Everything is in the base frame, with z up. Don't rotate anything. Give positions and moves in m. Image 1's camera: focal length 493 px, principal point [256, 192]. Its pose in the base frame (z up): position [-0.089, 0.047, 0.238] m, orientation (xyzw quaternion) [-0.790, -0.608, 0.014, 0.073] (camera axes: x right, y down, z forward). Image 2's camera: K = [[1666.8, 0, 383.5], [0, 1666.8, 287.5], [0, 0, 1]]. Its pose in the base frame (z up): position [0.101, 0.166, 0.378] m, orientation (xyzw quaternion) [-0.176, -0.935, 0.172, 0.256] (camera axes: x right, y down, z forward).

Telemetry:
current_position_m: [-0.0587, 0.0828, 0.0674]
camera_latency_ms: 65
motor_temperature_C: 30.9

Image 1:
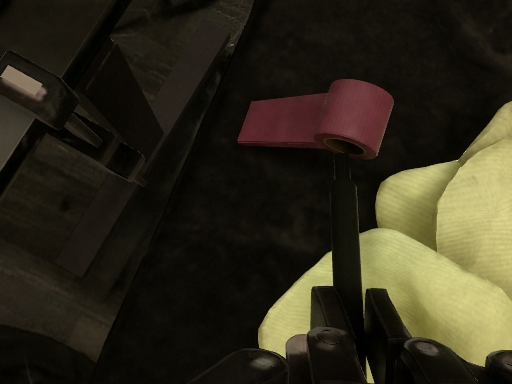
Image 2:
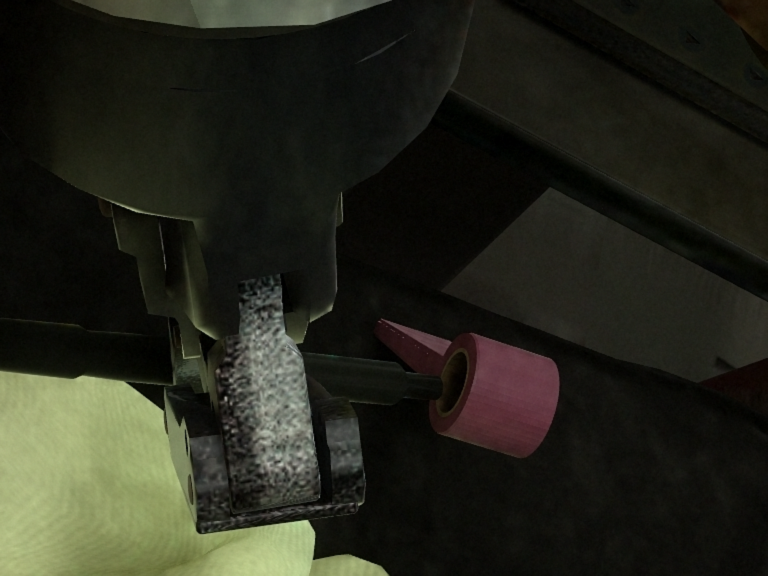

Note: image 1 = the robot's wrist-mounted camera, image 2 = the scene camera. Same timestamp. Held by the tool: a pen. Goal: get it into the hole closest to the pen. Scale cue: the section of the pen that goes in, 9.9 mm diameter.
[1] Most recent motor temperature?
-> 30.9 C

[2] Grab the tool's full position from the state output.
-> [-0.0587, 0.0828, 0.0674]
